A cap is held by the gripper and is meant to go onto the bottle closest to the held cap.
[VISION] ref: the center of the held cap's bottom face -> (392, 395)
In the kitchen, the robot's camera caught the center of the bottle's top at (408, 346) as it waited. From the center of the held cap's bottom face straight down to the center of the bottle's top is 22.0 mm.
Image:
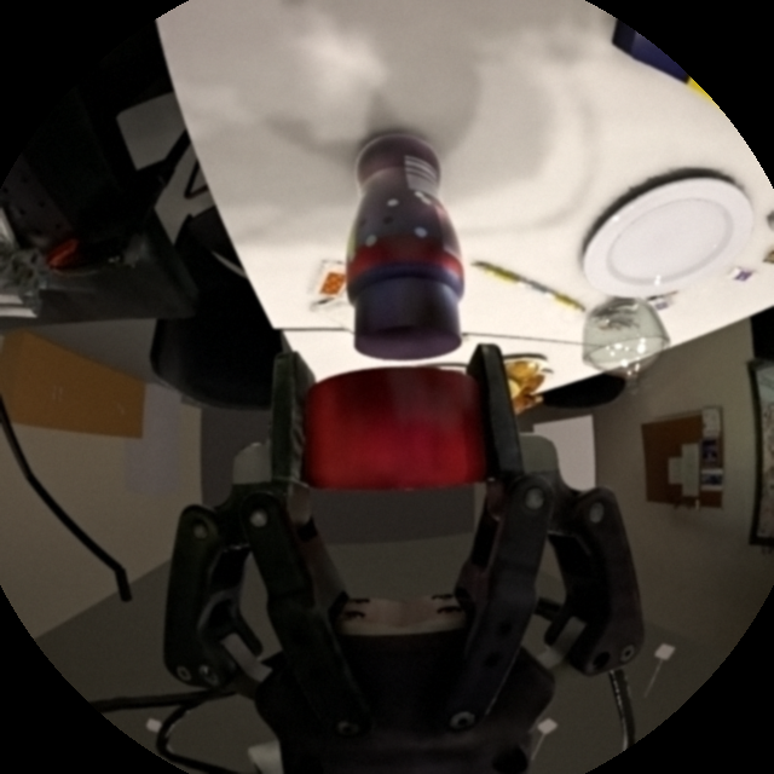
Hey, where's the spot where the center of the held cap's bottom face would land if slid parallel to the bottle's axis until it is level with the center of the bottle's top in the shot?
(389, 327)
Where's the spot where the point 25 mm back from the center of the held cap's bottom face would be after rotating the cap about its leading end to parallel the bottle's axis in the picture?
(394, 478)
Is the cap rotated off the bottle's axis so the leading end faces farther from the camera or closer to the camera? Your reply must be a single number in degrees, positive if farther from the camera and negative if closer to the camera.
+6
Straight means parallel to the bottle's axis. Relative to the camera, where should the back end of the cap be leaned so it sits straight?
Away from the camera
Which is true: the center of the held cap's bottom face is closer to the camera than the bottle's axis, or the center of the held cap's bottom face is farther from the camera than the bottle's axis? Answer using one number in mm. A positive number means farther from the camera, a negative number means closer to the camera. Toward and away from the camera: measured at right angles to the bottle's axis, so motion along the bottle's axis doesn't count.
-20.2
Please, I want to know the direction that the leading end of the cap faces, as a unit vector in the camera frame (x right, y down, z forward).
[-0.03, -0.96, 0.29]
